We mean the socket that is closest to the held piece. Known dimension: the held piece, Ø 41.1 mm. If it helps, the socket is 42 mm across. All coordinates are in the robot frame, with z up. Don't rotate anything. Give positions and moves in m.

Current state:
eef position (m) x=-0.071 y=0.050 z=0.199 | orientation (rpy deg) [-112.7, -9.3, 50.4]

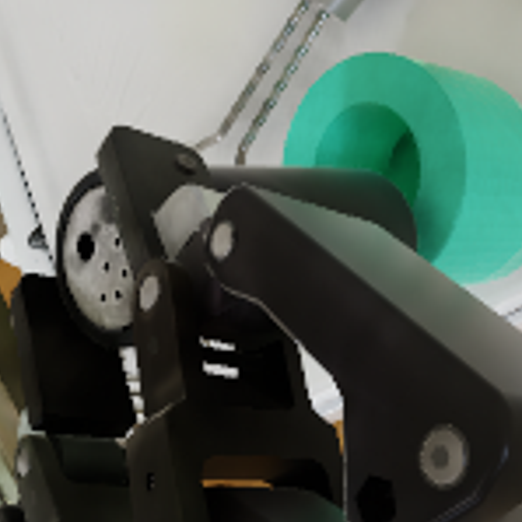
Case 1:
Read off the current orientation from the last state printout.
[-112.7, -9.3, 50.4]

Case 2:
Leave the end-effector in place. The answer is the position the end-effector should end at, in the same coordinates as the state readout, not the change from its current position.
x=-0.071 y=0.050 z=0.199
